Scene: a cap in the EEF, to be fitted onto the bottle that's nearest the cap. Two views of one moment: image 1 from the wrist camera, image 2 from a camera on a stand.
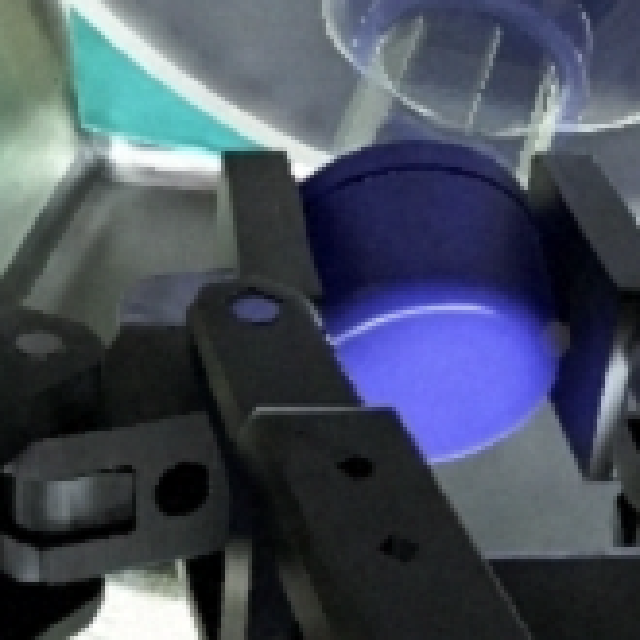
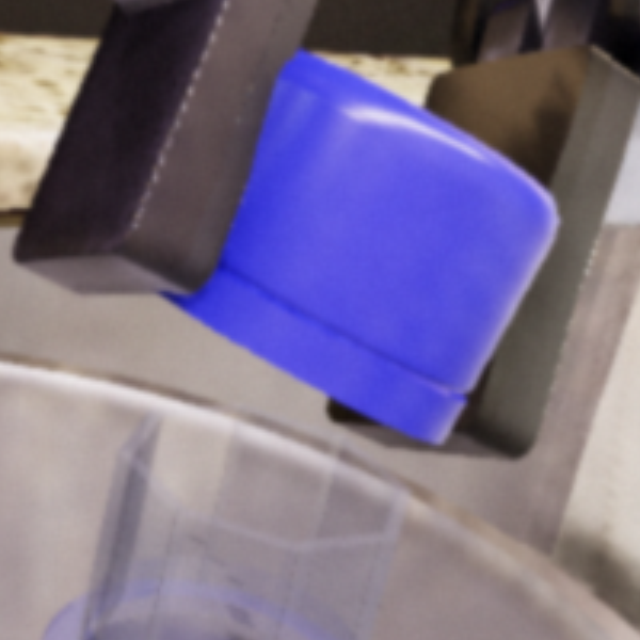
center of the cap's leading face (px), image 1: [401, 242]
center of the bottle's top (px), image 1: [428, 190]
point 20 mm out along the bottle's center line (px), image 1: [384, 312]
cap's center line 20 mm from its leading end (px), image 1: [422, 371]
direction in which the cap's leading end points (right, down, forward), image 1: [0.01, -0.63, 0.78]
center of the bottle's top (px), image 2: [266, 470]
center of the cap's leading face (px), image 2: [277, 347]
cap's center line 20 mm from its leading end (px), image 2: [393, 142]
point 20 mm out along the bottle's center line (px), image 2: [320, 256]
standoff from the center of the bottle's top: 10.8 mm
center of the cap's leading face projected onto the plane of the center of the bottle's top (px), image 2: [250, 459]
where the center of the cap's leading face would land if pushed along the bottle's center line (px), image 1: [424, 178]

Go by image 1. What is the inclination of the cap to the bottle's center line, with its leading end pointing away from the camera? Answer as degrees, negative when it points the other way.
9

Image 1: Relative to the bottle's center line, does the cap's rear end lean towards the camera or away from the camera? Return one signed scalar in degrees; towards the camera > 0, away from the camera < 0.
9

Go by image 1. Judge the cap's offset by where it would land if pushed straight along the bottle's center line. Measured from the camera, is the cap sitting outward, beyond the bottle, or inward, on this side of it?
Inward

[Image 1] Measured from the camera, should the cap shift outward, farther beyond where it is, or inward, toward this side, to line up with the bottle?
Outward

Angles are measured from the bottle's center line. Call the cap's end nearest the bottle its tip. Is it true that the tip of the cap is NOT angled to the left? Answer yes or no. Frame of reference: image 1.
no

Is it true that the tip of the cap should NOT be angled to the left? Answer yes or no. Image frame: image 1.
yes

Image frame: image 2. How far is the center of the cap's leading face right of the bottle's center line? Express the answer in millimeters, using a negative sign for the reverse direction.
-1.6

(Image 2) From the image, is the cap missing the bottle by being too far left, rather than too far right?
Yes

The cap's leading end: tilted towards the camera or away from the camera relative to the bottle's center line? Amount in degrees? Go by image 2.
towards, 16°
